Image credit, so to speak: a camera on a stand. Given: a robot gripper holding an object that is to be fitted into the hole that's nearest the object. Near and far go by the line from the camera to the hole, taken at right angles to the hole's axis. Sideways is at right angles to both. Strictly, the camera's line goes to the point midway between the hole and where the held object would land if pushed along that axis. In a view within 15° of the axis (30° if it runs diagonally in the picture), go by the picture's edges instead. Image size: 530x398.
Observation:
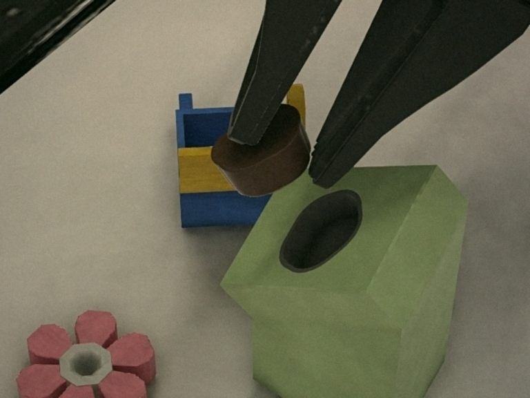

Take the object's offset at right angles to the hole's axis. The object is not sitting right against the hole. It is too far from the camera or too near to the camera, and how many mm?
Too near to the camera, by 4 mm.

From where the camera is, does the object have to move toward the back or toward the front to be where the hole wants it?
back

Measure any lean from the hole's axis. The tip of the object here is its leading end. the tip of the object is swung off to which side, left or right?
left

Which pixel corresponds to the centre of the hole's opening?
x=321, y=230

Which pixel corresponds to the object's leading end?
x=277, y=176

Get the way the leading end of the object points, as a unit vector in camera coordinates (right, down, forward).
[0.40, 0.73, 0.56]

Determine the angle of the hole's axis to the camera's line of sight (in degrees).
57

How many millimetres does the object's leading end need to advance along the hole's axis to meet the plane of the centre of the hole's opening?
27 mm

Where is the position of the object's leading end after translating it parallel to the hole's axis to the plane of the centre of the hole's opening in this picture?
x=329, y=232

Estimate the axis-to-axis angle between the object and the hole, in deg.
13
